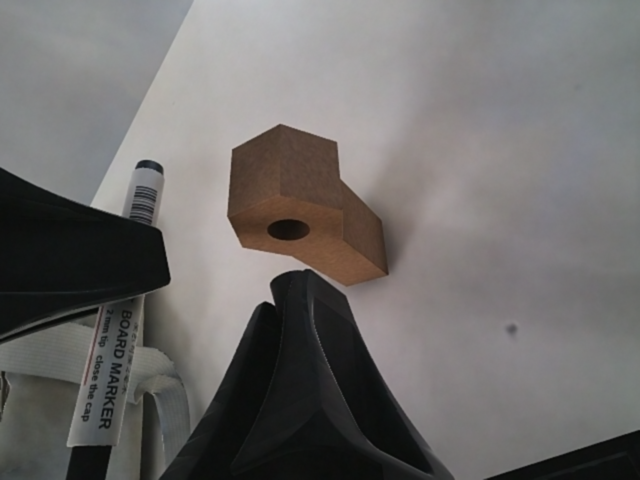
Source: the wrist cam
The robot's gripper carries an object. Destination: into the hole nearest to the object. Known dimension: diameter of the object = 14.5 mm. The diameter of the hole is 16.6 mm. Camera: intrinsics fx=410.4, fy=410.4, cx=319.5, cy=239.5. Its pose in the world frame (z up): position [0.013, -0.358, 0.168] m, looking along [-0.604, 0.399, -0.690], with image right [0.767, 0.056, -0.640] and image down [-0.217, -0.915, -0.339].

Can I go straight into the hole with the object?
No. Tilt the object's back end 15 degrees left and 4 degrees away from the camera, pivoting on its leading end. Then slide it straight in.
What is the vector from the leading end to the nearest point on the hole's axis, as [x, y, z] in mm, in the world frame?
[0.0, 0.0, -0.1]
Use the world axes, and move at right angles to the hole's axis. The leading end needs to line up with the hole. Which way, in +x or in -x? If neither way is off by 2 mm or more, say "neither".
neither
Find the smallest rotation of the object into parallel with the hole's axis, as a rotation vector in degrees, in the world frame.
[-7, -1, -13]
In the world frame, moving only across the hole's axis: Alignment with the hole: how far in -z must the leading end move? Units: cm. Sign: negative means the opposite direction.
0.01
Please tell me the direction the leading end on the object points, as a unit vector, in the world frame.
[-0.35, 0.93, 0.13]
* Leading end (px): (288, 280)
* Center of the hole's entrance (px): (288, 230)
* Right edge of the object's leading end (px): (307, 275)
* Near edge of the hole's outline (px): (288, 219)
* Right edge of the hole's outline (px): (310, 230)
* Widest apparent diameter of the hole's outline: 43 px
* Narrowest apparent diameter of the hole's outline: 21 px
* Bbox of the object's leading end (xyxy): [269, 269, 307, 290]
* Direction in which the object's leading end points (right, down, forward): [-0.30, -0.82, 0.49]
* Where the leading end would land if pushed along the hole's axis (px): (288, 230)
